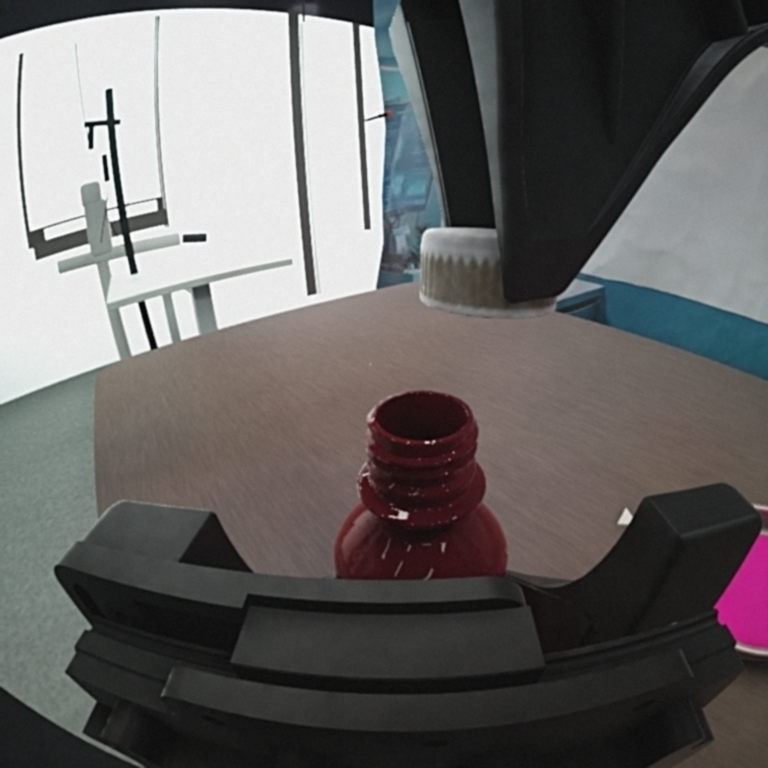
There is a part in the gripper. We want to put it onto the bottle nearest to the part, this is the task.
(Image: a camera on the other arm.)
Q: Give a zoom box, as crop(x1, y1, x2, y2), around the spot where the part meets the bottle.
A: crop(300, 160, 660, 520)
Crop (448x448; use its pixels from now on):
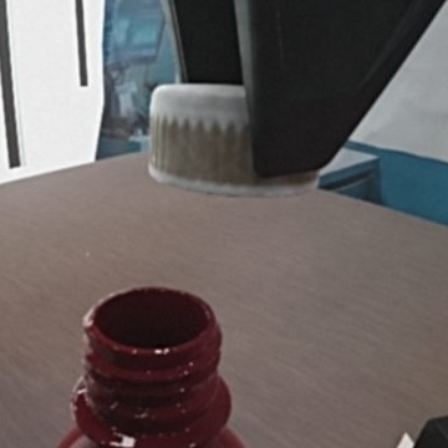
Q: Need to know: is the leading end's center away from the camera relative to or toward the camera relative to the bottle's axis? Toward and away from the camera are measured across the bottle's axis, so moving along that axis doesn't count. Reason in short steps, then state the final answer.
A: Leading end at [234, 174], bottle at [151, 315]
Gap along the axis ≈ 25.4 mm
Pushed straight on, it lands at [227, 300]
Its miss has a component of 18.4 px away from the camera
Scale that way ≈ 2.6 px/mm
Offset = 18.4 / 2.6 = 7.1 mm
Answer: Away
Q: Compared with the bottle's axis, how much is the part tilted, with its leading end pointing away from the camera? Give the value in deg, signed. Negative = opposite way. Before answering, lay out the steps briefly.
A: Leading end at [234, 174]
10 mm back along its center line: [236, 118]
If it were straight, that would be at [235, 119]
The difference has a component of 0.2 px away from the camera
At about 0.94 px/mm, that's 0.2 / 0.94 = 0.2 mm
Its rear end leans asin(0.2 / 10) = 1° that way, so its leading end points toward the camera
Answer: -1
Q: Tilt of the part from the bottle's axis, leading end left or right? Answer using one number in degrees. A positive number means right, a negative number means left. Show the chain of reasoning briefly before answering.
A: Leading end at [234, 174]
10 mm back along its center line: [236, 118]
If it were straight, that would be at [235, 119]
The difference has a component of 1.4 px right
At about 5.73 px/mm, that's 1.4 / 5.73 = 0.2 mm
Its rear end leans asin(0.2 / 10) = 1° that way, so its leading end points left
Answer: -1
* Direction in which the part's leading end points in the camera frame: [0.02, 0.90, 0.43]
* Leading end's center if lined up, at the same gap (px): [150, 183]
